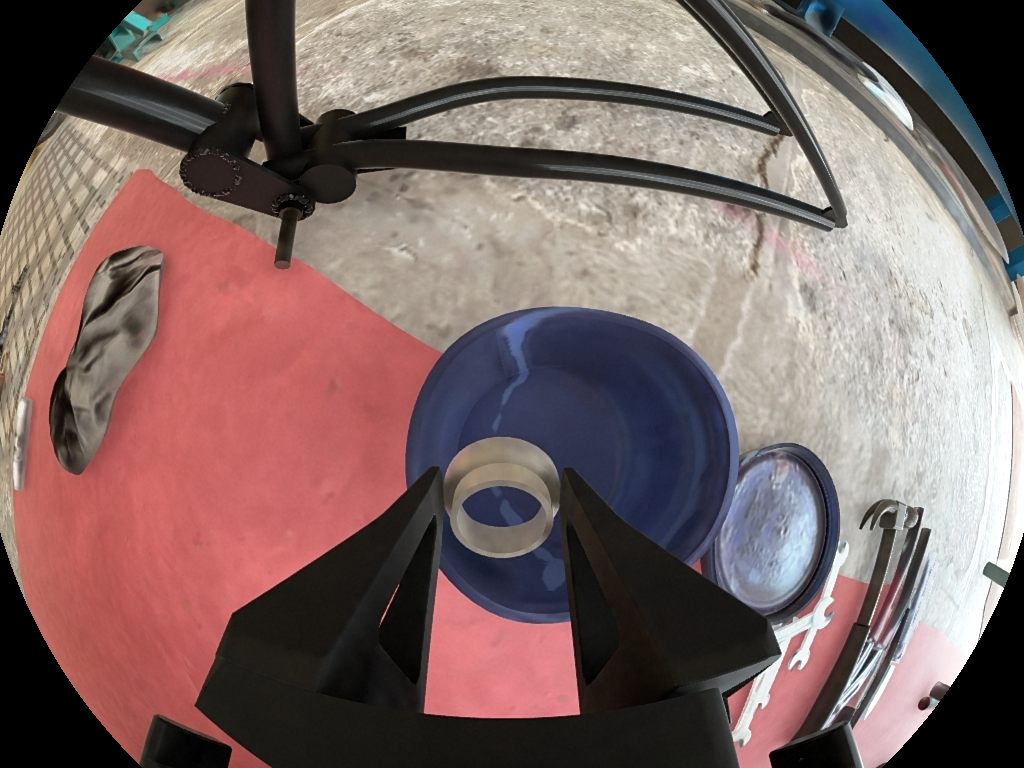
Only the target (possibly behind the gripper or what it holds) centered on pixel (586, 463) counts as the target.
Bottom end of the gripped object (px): (501, 487)
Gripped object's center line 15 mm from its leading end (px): (501, 515)
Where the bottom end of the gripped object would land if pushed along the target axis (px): (501, 483)
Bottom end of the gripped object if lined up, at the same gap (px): (600, 464)
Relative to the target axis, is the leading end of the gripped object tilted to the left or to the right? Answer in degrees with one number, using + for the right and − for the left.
1
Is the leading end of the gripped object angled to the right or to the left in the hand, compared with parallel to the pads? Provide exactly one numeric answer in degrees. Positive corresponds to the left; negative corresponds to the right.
1
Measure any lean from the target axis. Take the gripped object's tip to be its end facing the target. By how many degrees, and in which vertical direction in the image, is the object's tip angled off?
30° up
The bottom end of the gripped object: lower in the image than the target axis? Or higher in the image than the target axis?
Lower
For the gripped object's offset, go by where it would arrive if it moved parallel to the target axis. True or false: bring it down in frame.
False
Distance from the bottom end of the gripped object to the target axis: 34 mm
